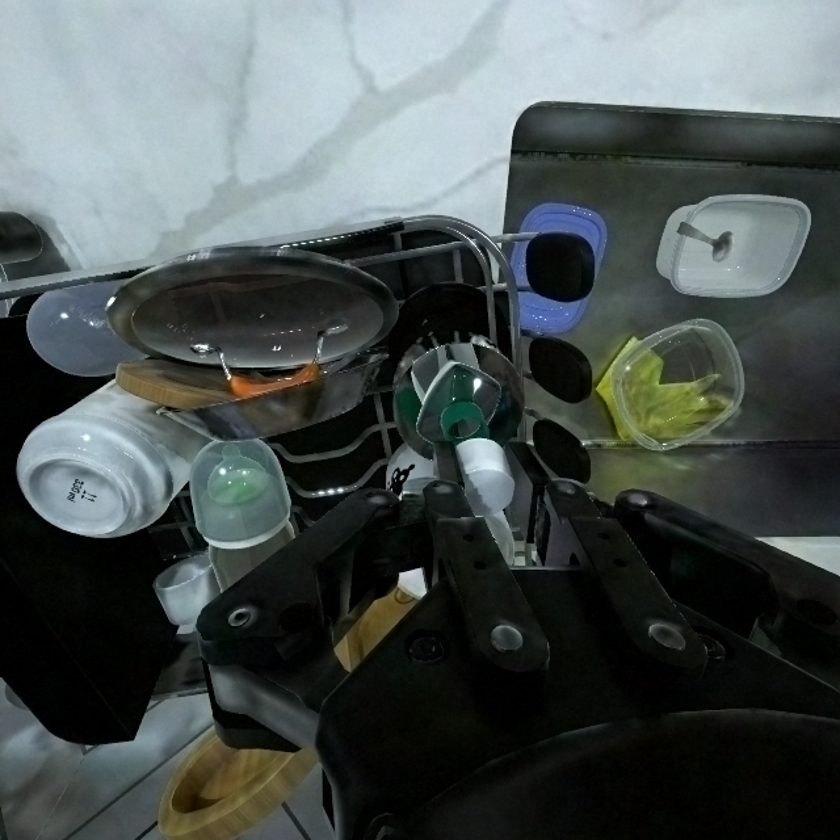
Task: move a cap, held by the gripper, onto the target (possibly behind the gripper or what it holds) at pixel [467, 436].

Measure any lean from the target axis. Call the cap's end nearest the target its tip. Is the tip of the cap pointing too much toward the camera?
Yes
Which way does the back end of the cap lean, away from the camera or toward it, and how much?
Away from the camera, 7 degrees.
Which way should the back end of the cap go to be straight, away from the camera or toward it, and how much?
Toward the camera, 7 degrees.
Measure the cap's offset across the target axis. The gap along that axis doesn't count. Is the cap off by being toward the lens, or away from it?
Toward the lens, 3 mm.
